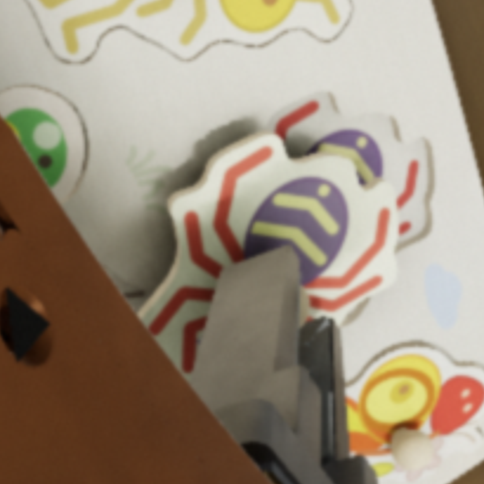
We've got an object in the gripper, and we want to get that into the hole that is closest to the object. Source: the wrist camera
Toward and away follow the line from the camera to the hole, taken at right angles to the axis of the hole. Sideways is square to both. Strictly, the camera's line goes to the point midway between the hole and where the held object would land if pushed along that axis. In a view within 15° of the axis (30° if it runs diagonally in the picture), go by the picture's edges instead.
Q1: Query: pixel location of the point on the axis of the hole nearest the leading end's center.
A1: (344, 239)

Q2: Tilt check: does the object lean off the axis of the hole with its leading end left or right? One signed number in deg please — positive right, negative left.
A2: -1

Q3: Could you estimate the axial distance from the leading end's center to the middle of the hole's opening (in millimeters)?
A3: 10 mm

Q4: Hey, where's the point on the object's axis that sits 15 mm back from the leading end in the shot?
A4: (299, 298)

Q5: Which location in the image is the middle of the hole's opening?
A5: (326, 223)

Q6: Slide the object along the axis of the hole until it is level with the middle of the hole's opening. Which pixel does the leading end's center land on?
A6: (258, 252)

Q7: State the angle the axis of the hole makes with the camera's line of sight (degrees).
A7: 32°

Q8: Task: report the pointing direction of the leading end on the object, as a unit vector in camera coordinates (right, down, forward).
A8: [-0.43, -0.20, 0.88]

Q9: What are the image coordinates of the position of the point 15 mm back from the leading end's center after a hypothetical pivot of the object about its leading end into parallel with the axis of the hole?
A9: (298, 299)

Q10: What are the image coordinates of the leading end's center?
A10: (273, 270)

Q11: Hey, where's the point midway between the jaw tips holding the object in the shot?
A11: (282, 304)
